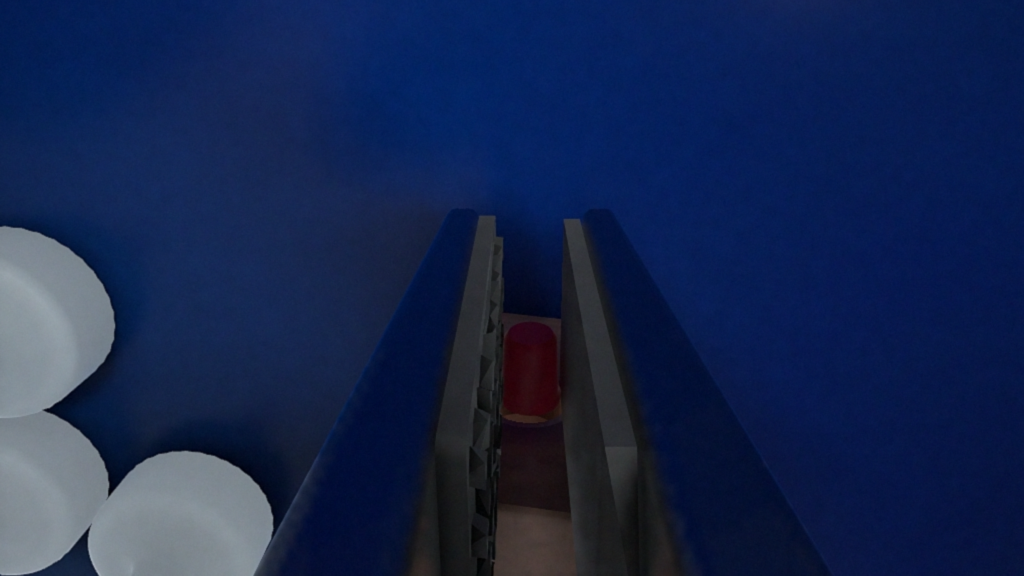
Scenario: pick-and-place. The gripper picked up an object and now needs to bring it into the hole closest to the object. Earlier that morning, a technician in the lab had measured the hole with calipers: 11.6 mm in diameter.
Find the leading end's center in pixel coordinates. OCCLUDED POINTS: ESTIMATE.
(529, 397)
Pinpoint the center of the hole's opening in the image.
(526, 400)
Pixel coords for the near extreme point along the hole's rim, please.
(524, 422)
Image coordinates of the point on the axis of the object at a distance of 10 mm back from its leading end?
(530, 333)
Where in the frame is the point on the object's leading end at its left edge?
(499, 396)
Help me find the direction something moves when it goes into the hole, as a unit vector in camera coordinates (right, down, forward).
[-0.06, 0.92, 0.38]
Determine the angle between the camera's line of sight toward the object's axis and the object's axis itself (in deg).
54°
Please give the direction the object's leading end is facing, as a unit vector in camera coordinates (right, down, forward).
[0.00, 0.89, 0.45]
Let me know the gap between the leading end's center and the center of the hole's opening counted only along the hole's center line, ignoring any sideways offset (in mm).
5.4 mm
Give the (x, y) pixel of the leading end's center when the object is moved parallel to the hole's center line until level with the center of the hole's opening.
(527, 431)
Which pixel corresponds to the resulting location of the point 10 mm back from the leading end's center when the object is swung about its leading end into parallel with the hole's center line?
(535, 330)
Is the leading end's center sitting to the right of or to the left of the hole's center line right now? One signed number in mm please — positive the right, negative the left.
0.5
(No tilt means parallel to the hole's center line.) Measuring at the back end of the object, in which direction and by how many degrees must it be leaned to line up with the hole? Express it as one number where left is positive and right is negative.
-3°
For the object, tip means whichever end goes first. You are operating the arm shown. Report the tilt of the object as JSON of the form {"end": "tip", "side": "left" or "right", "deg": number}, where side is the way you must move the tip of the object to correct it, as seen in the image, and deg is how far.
{"end": "tip", "side": "left", "deg": 3}
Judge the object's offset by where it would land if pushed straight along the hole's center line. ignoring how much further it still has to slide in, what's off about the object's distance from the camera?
it's too close
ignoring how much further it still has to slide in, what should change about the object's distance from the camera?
make it farther
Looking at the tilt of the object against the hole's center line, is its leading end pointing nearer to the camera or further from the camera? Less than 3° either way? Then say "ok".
Further
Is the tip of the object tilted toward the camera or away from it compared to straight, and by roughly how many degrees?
Away from the camera, 5°
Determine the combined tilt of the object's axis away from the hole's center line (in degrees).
6°
